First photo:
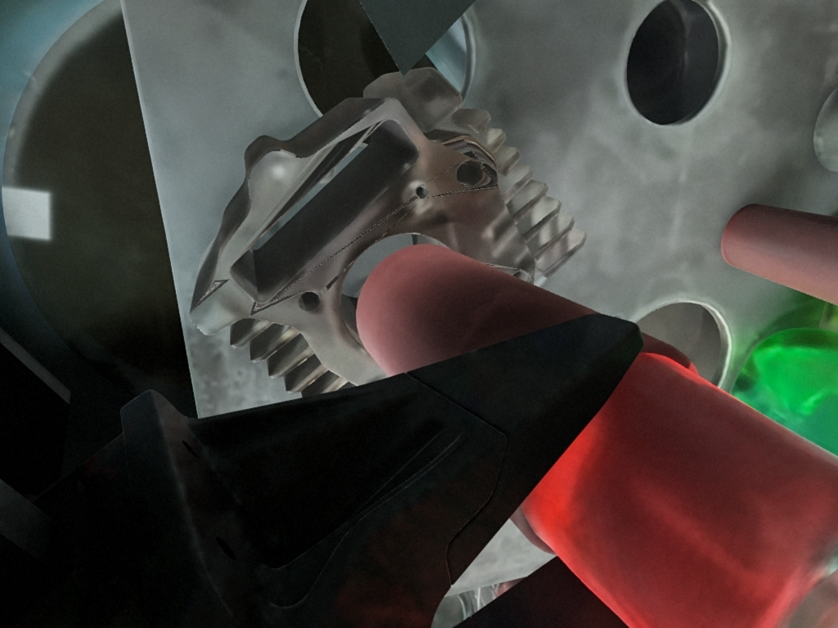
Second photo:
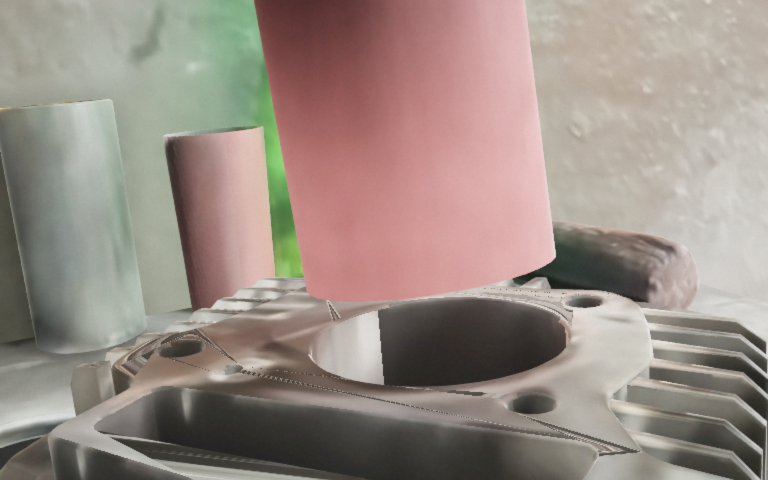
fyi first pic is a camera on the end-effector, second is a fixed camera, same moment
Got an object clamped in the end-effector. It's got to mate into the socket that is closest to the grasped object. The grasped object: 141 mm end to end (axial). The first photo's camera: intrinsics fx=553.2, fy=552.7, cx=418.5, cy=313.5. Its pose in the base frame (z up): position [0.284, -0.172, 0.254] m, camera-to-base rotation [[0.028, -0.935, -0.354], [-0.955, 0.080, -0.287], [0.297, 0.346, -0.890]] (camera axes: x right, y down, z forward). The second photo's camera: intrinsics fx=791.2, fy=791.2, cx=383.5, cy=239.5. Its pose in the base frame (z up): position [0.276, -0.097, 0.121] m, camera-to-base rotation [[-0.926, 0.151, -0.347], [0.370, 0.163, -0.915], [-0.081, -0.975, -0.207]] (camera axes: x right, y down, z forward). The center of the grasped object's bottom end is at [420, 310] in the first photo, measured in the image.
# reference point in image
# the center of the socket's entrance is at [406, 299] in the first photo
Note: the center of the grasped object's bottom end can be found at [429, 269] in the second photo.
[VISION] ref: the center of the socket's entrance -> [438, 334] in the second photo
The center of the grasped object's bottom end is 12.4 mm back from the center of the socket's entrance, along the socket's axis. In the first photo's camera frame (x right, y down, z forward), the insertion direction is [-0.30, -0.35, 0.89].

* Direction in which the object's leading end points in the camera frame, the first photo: [-0.39, -0.30, 0.87]
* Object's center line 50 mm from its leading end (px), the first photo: [494, 364]
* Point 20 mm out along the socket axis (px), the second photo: [430, 230]
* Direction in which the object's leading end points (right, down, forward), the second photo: [0.16, 0.98, 0.13]
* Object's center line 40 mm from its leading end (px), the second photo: [396, 51]
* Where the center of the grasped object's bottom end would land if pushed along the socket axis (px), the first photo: [410, 298]

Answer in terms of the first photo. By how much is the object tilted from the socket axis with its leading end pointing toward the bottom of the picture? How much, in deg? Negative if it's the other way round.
2

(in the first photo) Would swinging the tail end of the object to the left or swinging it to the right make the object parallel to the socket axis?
Left
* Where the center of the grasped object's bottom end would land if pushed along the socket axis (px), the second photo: [434, 333]

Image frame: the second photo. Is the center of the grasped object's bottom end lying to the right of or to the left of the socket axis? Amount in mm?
Left, 0.6 mm

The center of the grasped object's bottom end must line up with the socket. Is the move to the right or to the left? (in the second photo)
Right
